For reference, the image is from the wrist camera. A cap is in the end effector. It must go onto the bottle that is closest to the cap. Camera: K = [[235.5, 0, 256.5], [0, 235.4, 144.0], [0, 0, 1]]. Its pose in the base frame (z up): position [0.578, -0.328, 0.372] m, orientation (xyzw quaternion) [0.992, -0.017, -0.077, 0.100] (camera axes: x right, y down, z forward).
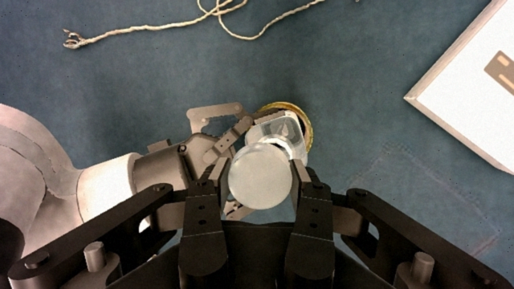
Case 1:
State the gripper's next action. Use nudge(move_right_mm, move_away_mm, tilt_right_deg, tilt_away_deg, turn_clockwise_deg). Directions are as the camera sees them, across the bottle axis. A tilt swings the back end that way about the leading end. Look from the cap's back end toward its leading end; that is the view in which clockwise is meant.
nudge(5.8, 2.6, -8, -2, 0)
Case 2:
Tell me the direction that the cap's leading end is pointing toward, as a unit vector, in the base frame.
[-0.11, 0.08, -0.99]
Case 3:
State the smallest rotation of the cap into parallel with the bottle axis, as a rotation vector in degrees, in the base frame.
[-5, -7, 0]
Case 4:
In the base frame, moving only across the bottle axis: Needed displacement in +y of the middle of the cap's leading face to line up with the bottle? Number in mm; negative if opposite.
-4.6
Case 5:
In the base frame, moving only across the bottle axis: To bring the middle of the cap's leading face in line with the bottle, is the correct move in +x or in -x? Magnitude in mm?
4.4 mm +x
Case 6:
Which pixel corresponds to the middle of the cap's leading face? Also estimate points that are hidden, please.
(260, 170)
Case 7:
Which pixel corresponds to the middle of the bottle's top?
(272, 160)
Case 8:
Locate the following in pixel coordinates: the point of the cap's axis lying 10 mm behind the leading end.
(259, 176)
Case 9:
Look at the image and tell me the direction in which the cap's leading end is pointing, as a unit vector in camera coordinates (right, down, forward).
[0.03, -0.28, 0.96]
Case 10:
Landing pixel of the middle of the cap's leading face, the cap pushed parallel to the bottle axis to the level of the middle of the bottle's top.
(266, 155)
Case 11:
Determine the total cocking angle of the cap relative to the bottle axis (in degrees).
8
